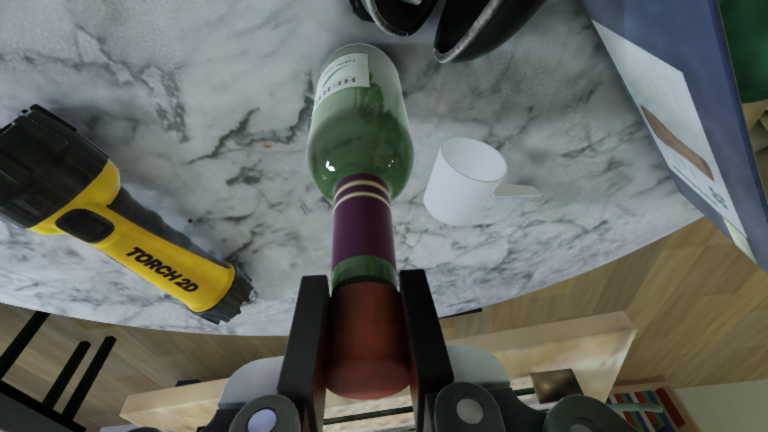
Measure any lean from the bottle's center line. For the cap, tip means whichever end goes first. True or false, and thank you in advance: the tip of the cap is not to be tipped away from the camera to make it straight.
True
